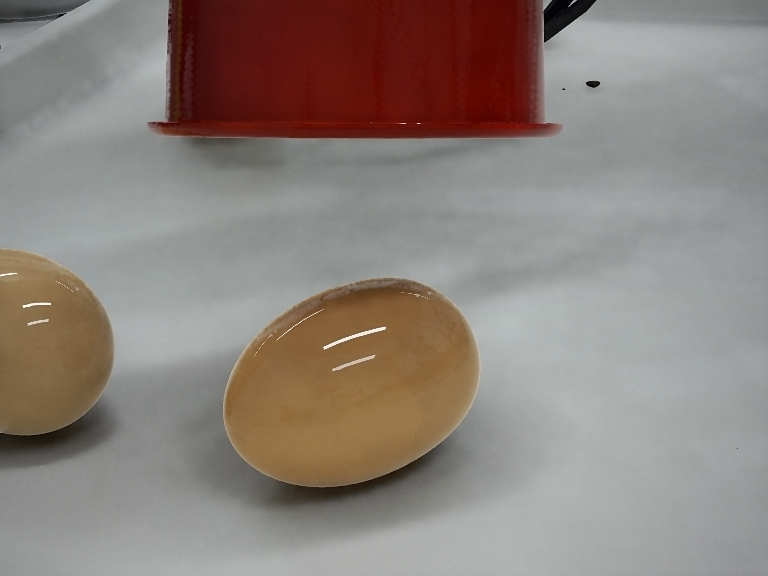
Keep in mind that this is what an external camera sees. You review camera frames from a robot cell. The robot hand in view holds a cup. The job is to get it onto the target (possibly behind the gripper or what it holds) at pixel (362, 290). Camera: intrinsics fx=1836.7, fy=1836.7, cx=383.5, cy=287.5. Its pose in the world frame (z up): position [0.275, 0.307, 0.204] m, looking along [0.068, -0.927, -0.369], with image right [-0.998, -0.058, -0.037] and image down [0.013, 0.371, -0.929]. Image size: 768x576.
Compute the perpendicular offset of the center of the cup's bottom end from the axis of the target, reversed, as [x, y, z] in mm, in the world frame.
[-0.6, 4.1, 0.0]

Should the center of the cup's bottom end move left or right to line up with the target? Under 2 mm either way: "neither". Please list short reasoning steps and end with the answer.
Bottom at (354, 138), target at (362, 290)
Gap along the axis ≈ 34.9 mm
Pushed straight on, it lands at (360, 283)
Its miss has a component of 0.9 px left
Scale that way ≈ 4.36 px/mm
Offset = 0.9 / 4.36 = 0.2 mm
=> neither

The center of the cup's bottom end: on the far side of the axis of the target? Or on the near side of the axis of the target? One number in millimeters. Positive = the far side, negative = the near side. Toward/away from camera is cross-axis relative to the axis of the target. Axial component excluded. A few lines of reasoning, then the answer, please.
Bottom at (354, 138), target at (362, 290)
Gap along the axis ≈ 34.9 mm
Pushed straight on, it lands at (360, 283)
Its miss has a component of 6.6 px to the far side
Scale that way ≈ 1.6 px/mm
Offset = 6.6 / 1.6 = 4.1 mm
=> 4.1

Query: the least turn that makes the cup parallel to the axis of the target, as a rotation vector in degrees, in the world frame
[-16, 2, 0]

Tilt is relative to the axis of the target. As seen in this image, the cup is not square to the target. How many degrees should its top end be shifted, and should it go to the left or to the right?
3 degrees, to the left

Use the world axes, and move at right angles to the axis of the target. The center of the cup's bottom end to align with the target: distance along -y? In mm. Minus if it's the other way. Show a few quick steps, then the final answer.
Move right ≈ 0.2 mm, along [-1.00, -0.09, 0.00]
Move to the far side ≈ -4.1 mm, along [0.09, -1.00, 0.00]
y: 0.2 × -0.09 + -4.1 × -1.0 = 4.1 mm
=> -4.1

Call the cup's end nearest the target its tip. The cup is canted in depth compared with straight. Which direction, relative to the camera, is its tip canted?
Toward the camera

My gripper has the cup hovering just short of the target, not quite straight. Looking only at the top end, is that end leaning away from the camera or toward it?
Away from the camera.

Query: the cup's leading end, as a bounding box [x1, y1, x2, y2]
[149, 133, 558, 144]

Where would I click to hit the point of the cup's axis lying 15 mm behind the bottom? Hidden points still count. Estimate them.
(355, 70)

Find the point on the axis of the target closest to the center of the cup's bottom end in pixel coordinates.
(355, 143)

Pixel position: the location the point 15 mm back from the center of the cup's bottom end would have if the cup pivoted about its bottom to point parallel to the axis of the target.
(351, 73)

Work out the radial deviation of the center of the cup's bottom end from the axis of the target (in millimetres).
4.1 mm
